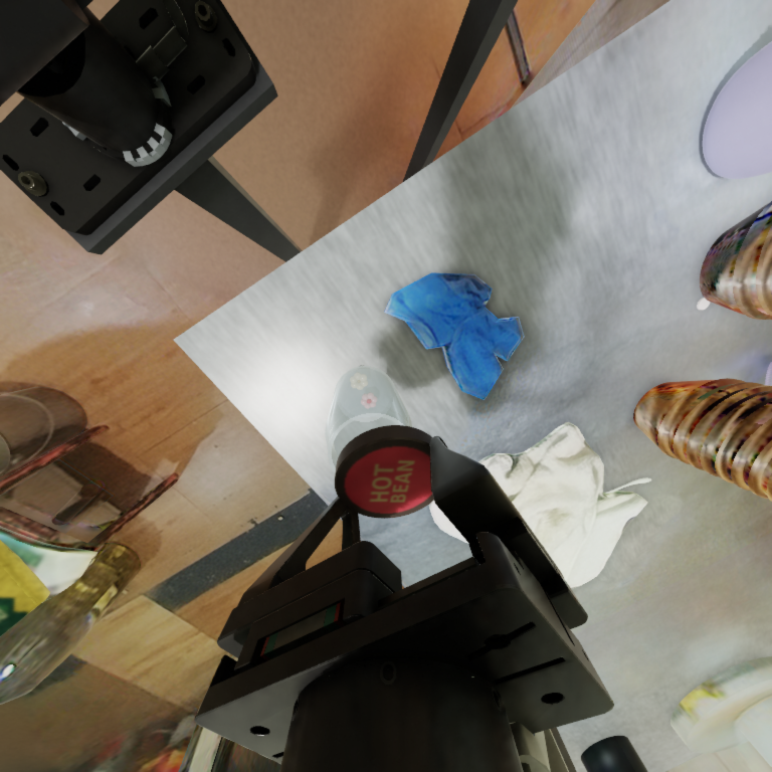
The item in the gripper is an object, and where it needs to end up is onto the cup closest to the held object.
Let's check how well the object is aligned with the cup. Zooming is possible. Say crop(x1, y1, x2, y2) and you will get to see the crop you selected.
crop(280, 360, 510, 590)
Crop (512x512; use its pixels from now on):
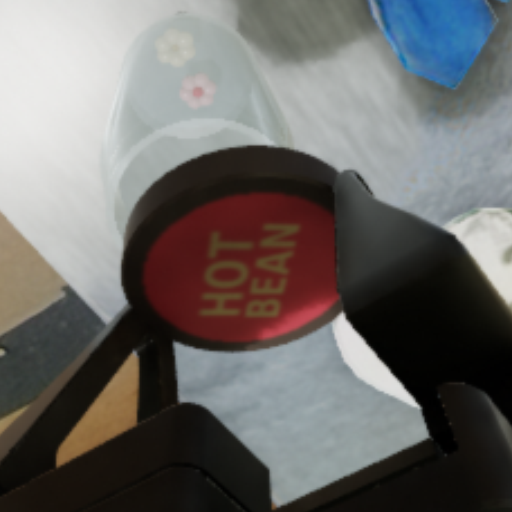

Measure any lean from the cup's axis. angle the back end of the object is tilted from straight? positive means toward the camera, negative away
-10°

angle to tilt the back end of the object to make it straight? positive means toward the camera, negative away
+10°
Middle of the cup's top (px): [203, 206]
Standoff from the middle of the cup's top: 11.3 mm

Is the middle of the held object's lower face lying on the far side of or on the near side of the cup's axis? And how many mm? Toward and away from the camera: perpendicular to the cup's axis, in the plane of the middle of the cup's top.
7.2 mm to the far side

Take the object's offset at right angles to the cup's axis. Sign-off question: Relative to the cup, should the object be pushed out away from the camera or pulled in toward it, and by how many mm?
In toward the camera, 7.2 mm
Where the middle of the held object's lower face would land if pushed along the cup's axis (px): [241, 219]
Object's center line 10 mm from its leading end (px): [250, 269]

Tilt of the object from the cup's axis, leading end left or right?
Right
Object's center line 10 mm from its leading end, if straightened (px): [250, 263]
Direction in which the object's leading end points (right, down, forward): [-0.11, -0.47, 0.88]
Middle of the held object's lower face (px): [245, 241]
